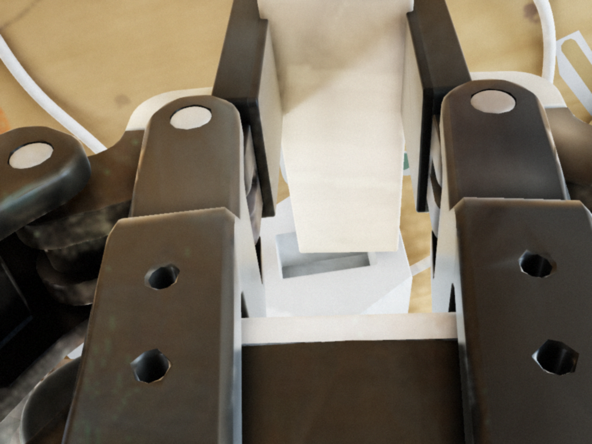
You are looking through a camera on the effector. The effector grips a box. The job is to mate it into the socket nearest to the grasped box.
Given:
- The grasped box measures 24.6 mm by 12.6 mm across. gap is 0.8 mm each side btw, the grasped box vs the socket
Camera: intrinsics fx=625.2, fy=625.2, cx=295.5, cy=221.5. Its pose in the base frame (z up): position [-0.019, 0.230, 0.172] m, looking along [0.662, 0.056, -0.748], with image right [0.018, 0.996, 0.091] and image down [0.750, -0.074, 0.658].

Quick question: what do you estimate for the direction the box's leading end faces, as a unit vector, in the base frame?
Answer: [0.97, 0.10, -0.21]
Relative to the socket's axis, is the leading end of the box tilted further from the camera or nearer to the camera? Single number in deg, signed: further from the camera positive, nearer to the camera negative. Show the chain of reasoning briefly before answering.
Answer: Leading end at (348, 232)
50 mm back along its center line: (340, 83)
If it were straight, that would be at (342, 87)
The difference has a component of 4.9 px further from the camera
At about 3.68 px/mm, that's 4.9 / 3.68 = 1.3 mm
Its rear end leans asin(1.3 / 50) = 1° that way, so its leading end points nearer to the camera
Final answer: -1
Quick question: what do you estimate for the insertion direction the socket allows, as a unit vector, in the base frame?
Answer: [0.97, 0.09, -0.24]
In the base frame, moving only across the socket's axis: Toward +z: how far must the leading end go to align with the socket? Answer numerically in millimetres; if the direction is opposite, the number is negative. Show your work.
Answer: Move to the right ≈ -6.4 mm, along [-0.07, 0.99, 0.09]
Move further from the camera ≈ 1.8 mm, along [-0.24, 0.07, -0.97]
z: -6.4 × 0.09 + 1.8 × -0.97 = -2.3 mm
Final answer: -2.3
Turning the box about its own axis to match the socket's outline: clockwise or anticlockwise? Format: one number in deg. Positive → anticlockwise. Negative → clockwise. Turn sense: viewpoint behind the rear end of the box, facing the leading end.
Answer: 9
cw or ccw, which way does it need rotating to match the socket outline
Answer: ccw
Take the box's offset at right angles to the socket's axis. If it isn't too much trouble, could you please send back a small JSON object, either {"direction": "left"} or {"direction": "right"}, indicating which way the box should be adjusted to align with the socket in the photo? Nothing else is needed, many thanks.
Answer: {"direction": "left"}
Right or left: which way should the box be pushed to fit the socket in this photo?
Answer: It should be pushed to the left.
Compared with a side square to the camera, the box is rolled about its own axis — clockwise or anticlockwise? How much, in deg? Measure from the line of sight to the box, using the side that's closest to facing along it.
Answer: Clockwise, 2 deg
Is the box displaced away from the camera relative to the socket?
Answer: No
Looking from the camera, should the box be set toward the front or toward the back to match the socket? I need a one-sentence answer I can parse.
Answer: It should be set toward the back.
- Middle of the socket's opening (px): (324, 249)
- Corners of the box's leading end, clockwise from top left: (301, 213), (395, 211), (398, 252), (299, 254)
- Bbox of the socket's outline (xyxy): [274, 220, 378, 279]
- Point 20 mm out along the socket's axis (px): (320, 206)
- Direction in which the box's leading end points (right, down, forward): [0.10, 0.58, 0.81]
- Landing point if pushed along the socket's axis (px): (349, 253)
